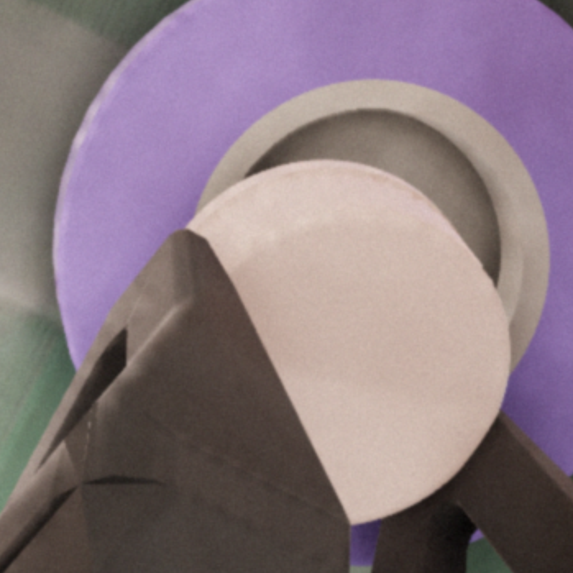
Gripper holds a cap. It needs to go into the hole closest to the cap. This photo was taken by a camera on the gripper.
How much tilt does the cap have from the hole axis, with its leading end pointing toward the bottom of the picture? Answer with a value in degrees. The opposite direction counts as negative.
-13
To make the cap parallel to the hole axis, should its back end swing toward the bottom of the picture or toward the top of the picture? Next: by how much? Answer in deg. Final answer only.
13° up
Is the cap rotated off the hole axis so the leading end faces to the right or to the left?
Left
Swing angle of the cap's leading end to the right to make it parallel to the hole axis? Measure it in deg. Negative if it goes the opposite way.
3
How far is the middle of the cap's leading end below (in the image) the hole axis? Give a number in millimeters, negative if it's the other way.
4.1
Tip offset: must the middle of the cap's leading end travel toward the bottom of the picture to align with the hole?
No
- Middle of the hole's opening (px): (370, 267)
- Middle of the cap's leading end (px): (313, 320)
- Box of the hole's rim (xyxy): [214, 108, 522, 421]
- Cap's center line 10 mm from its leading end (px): (333, 353)
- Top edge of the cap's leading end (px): (322, 159)
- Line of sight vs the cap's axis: 25°
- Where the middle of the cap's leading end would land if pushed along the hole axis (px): (292, 302)
